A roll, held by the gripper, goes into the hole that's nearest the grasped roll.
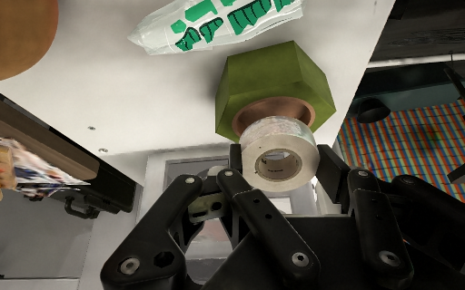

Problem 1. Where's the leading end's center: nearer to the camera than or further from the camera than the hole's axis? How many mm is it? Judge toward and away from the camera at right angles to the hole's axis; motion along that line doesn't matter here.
0 mm

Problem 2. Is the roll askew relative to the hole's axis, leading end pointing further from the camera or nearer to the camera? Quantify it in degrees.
22° further

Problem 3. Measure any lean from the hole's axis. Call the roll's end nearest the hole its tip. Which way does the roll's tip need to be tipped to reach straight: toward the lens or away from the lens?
Toward the lens, by 22°.

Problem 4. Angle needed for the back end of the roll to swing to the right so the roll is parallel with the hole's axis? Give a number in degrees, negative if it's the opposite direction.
1

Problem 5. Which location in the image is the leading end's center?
[275, 146]

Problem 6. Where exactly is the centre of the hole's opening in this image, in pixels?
[272, 123]

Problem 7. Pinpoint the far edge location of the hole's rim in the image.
[275, 140]

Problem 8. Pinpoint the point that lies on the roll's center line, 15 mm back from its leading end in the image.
[277, 161]

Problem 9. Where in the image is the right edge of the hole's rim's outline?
[311, 117]

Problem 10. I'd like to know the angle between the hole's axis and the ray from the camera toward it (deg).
57

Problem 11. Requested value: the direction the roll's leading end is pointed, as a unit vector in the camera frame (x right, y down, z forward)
[0.06, -0.64, 0.77]

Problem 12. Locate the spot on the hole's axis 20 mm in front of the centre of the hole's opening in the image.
[276, 146]

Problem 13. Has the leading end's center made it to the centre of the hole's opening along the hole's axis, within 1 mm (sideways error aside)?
no

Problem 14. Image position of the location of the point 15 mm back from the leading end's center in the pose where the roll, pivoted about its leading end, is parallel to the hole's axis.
[278, 165]

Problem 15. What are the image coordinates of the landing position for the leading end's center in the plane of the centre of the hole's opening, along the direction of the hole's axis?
[272, 123]
